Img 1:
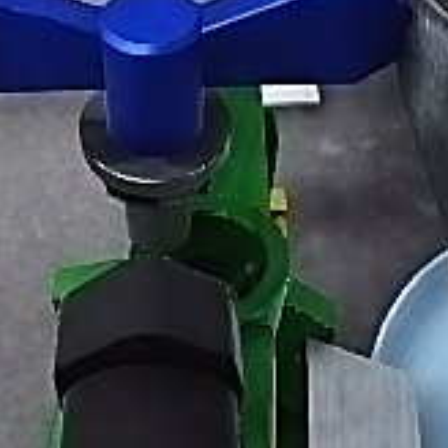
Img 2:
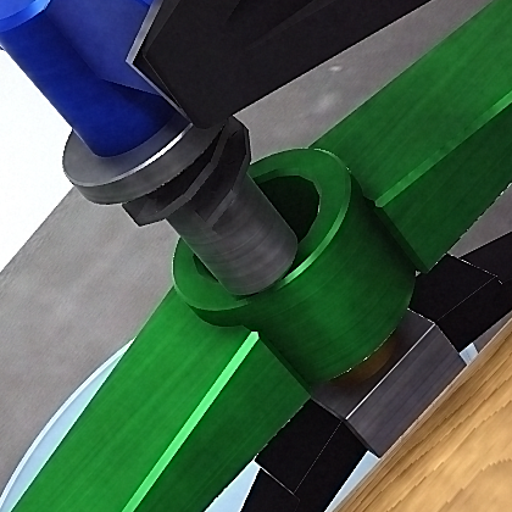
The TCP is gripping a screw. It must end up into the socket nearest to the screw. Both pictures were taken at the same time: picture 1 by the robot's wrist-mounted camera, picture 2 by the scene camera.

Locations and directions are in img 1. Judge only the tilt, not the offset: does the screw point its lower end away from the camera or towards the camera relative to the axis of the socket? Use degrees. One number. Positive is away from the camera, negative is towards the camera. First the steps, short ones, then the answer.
Lower end at (158, 230)
50 mm back along its center line: (151, 26)
If it were straight, that would be at (150, 22)
The difference has a component of 4.0 px towards the camera
At about 4.55 px/mm, that's 4.0 / 4.55 = 0.9 mm
Its tail end leans asin(0.9 / 50) = 1° that way, so its lower end points away from the camera
So: 1

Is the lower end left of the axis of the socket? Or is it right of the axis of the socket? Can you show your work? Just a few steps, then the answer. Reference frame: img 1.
Lower end at (158, 230), socket at (209, 256)
Gap along the axis ≈ 0.7 mm
Pushed straight in, it lands at (158, 232)
Its miss has a component of 51.3 px left
Scale that way ≈ 5.38 px/mm
Offset = 51.3 / 5.38 = 9.5 mm
So: Left

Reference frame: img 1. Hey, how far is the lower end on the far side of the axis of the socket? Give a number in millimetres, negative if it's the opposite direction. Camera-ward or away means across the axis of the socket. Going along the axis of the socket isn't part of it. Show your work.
Img 1: lower end at (158, 230), socket at (209, 256)
Img 2: lower end at (265, 267), socket at (256, 224)
Let g be the gap along the axis, d the offset away from img 1's camera, and s the offset to the right in img 1
s ≈ -9.5 mm
In img 1 it looks 4.3 mm out along the axis: 0.55 g + 0.83 d + 0.05 s = 4.3
In img 2 it looks -5.3 mm out along the axis: 0.83 g - 0.14 d + 0.54 s = -5.3
Solving: g = 0.7 mm, d = 5.3 mm
So: 5.3
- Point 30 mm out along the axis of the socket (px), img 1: (215, 148)
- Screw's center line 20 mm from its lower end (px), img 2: (184, 168)
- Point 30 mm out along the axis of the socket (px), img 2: (133, 78)
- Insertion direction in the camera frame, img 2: [0.60, 0.61, 0.53]
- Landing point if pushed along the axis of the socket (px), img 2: (267, 270)
